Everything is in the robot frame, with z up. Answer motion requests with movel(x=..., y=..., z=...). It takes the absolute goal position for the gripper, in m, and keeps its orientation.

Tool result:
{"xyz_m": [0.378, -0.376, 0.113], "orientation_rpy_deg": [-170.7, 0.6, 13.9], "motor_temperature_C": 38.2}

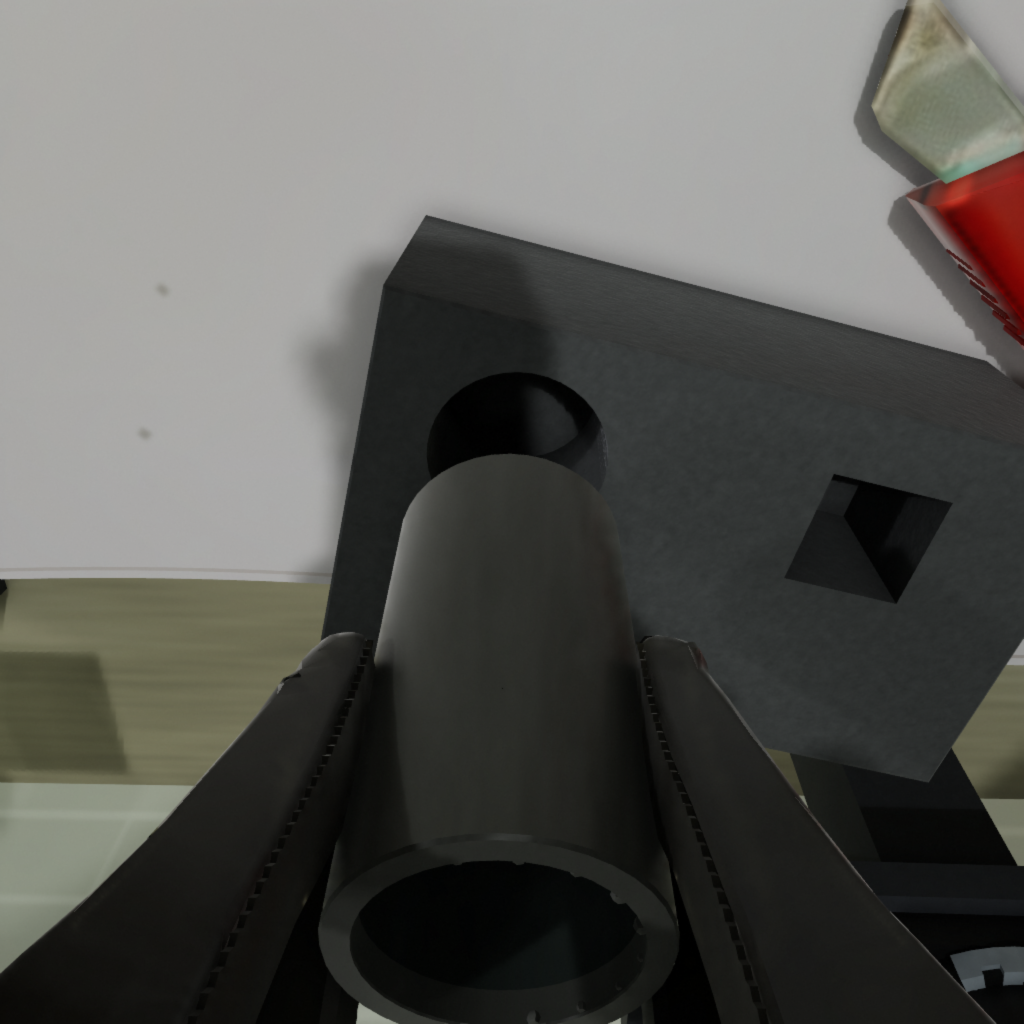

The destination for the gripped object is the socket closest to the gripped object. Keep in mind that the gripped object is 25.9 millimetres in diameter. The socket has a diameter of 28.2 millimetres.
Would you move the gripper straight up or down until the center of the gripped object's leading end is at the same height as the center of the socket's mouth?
movel(x=0.378, y=-0.376, z=0.079)
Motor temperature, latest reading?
38.2 C
